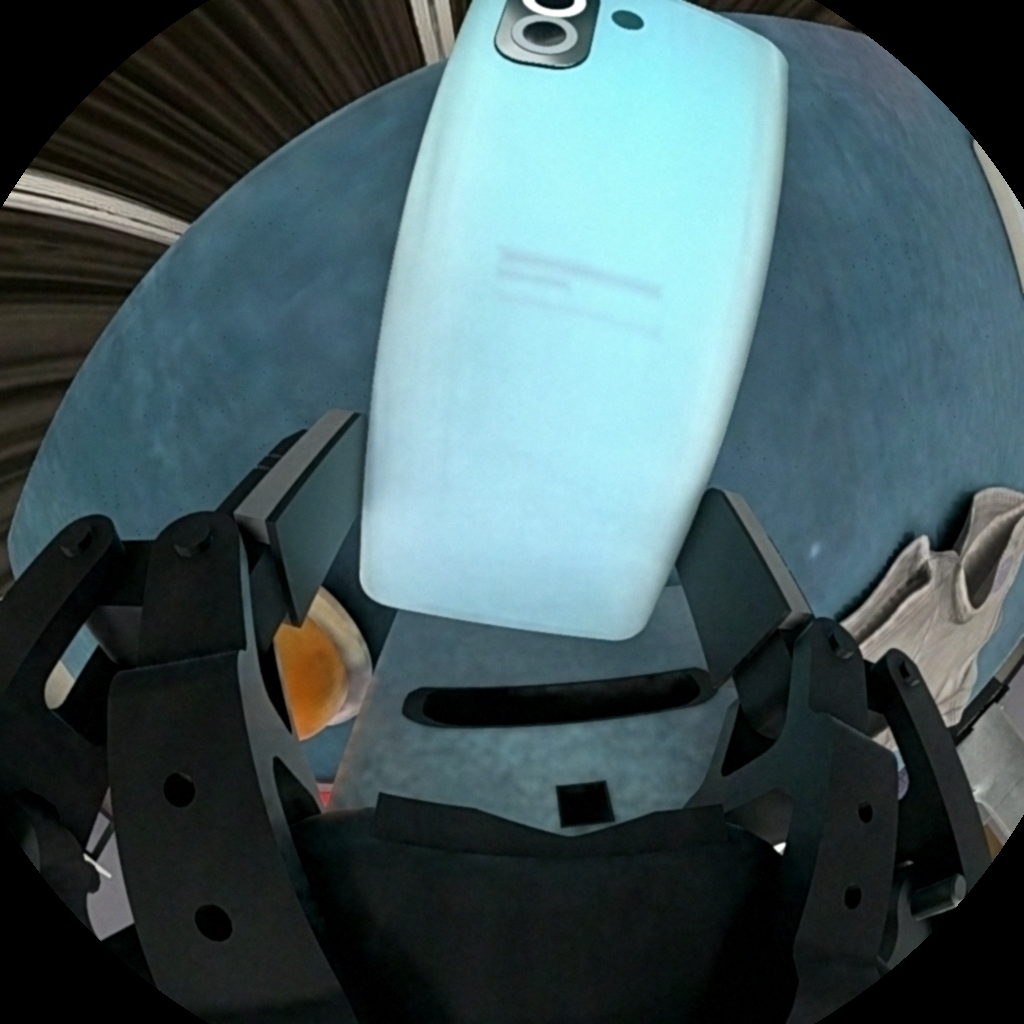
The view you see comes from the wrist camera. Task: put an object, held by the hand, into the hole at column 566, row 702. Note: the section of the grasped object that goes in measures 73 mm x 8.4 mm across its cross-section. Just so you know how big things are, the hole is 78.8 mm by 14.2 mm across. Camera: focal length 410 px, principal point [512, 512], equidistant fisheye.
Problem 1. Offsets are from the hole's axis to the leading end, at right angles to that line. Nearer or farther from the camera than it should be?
farther
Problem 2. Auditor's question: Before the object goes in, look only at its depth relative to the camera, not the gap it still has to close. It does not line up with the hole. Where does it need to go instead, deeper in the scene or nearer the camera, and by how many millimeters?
Nearer the camera, 3.8 mm
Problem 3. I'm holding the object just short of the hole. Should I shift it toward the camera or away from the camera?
I should shift it toward the camera.
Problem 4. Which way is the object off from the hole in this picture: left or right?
left
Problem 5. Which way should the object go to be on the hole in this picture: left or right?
right
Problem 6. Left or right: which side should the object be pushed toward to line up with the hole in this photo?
right
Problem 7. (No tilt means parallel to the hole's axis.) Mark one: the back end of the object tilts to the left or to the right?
right
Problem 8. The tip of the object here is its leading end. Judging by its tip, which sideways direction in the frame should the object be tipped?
Right
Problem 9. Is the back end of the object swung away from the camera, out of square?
No
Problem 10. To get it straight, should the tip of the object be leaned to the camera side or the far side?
Lean it 5° to the camera side.
